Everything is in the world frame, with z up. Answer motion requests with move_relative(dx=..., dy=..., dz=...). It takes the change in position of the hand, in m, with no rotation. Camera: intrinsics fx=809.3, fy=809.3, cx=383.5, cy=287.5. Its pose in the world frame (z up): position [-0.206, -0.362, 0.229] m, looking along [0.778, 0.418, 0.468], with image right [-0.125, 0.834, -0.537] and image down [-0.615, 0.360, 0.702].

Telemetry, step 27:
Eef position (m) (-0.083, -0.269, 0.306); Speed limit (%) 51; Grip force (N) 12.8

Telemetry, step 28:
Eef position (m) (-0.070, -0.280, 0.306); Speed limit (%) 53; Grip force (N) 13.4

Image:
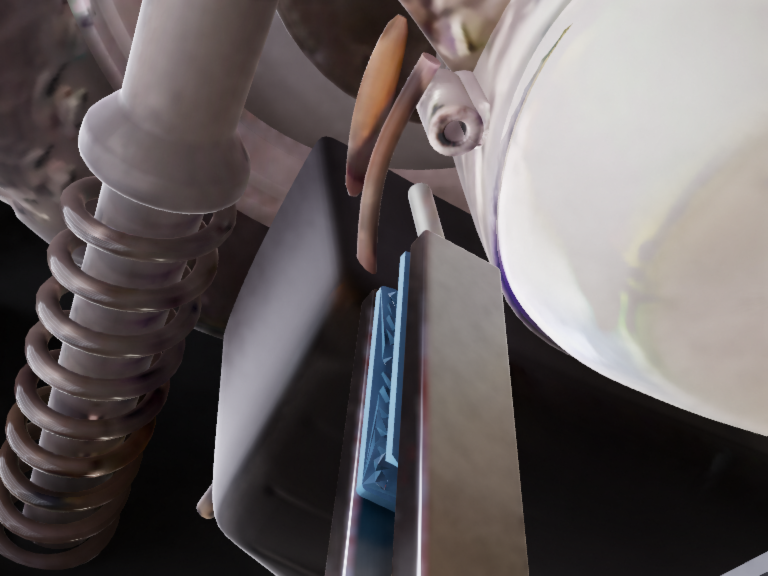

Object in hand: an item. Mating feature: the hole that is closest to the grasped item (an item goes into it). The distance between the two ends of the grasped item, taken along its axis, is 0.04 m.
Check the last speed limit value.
53%

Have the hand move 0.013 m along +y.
move_relative(dx=0.000, dy=0.013, dz=0.000)
